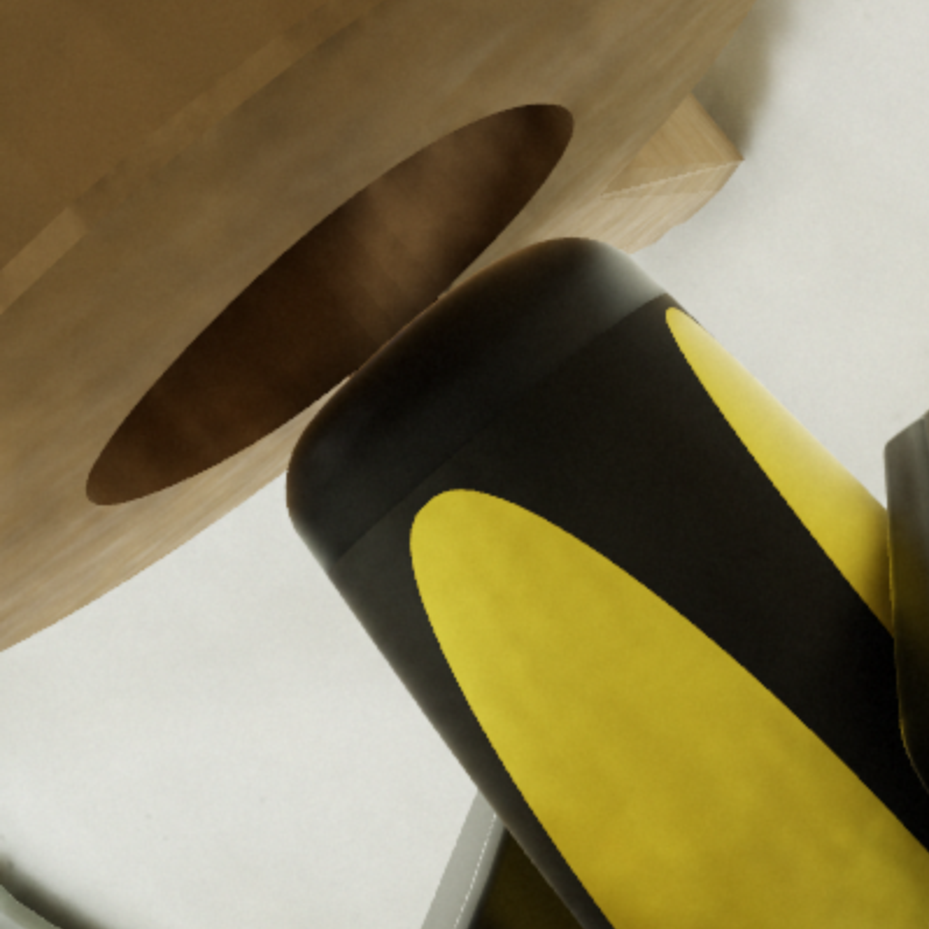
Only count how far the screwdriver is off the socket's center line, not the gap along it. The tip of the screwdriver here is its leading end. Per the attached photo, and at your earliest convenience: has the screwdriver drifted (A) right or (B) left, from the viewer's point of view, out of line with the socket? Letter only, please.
A

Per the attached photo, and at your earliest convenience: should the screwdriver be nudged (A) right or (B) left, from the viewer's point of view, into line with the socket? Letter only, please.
B

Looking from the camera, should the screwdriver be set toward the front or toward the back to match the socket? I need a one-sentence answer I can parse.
It should be set toward the front.
